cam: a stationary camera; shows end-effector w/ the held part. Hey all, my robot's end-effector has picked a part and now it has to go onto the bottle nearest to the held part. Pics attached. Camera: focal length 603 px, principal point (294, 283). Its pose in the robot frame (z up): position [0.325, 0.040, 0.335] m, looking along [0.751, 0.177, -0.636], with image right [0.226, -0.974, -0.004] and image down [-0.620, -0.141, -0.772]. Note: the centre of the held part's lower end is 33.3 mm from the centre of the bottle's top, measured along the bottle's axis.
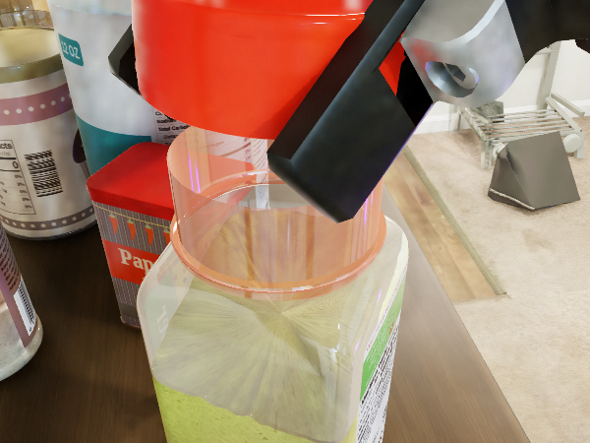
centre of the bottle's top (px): (278, 219)
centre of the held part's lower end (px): (275, 83)
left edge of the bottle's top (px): (169, 221)
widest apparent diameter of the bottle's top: 218 px
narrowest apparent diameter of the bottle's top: 121 px
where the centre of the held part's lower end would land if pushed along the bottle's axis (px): (278, 219)
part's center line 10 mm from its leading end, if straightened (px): (274, 33)
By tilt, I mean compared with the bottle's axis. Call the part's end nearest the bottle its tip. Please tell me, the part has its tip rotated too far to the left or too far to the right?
Too far to the left.
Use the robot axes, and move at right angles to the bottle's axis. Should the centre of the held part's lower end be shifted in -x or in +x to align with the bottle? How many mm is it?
-x, 0.1 mm
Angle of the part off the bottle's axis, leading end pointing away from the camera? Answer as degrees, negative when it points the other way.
-1
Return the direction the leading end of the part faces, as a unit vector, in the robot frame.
[-0.04, 0.05, -1.00]
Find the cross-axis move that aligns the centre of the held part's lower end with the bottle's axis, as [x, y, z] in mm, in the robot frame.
[-0.1, 0.0, 0.0]
